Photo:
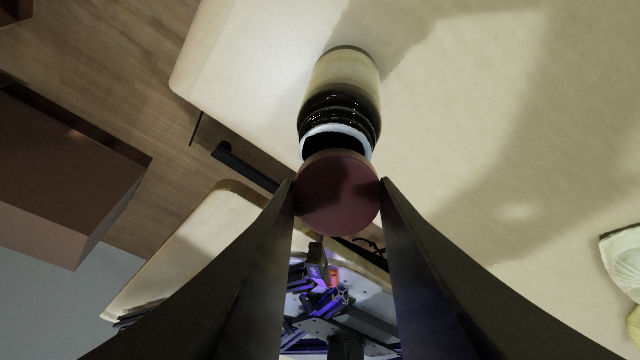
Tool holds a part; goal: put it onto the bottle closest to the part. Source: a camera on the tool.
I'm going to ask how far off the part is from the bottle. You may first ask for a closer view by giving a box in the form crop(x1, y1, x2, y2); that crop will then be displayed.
crop(270, 70, 430, 230)
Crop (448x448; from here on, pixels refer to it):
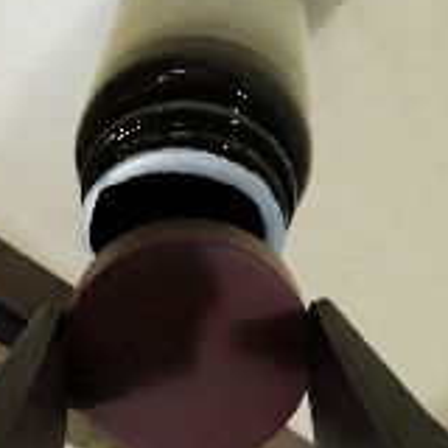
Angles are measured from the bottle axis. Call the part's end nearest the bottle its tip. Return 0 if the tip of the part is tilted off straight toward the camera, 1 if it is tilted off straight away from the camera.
1
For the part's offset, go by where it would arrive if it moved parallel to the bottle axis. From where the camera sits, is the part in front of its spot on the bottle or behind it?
behind
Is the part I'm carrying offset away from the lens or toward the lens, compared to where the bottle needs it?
It's offset away from the lens.
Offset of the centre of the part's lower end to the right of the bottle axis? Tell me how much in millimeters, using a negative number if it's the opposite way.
3
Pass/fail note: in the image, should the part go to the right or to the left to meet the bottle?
To the left
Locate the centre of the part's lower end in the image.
(186, 332)
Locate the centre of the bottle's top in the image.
(180, 239)
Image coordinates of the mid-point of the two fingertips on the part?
(179, 314)
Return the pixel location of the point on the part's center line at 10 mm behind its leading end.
(186, 357)
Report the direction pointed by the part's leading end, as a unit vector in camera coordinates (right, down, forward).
[0.05, -0.36, 0.93]
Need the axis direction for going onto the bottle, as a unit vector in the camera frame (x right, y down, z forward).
[0.13, -0.70, 0.71]
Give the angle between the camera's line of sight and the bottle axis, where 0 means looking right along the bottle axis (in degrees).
40
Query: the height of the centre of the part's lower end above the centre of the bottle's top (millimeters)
14
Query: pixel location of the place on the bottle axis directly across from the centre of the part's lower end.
(173, 292)
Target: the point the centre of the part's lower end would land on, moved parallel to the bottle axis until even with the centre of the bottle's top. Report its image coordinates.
(192, 279)
